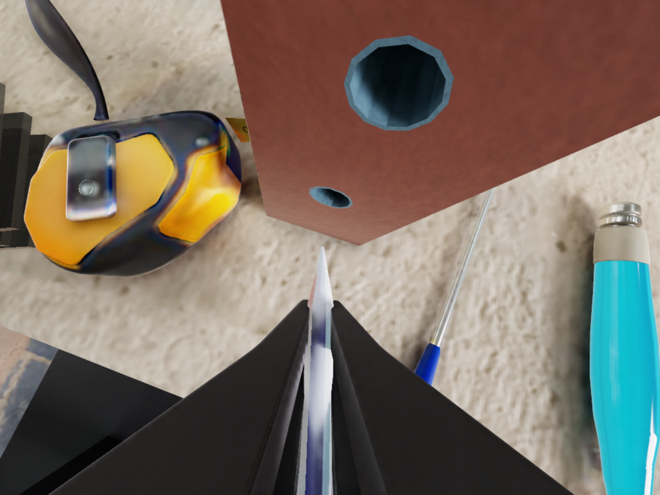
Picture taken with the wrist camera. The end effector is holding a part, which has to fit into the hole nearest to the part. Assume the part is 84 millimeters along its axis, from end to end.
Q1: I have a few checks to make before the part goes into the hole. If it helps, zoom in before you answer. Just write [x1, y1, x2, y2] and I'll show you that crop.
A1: [210, 180, 440, 410]
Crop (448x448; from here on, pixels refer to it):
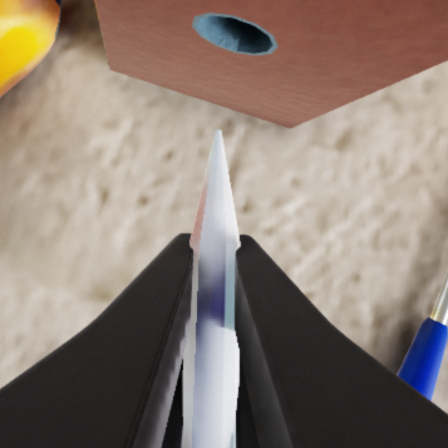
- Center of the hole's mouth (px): [234, 35]
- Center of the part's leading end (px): [218, 130]
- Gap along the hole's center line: 15.4 mm
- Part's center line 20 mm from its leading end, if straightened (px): [181, 256]
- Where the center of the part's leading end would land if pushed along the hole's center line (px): [243, 42]
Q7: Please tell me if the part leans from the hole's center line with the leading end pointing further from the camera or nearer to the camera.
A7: Further
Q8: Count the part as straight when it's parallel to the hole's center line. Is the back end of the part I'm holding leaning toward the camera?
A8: Yes.
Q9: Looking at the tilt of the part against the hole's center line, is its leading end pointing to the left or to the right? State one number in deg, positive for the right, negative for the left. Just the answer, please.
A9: -14
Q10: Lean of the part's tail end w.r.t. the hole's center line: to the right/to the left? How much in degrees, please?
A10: 14° right
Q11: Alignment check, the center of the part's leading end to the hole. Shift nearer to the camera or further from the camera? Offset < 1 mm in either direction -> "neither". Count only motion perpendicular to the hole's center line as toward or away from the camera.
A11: Nearer
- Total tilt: 16°
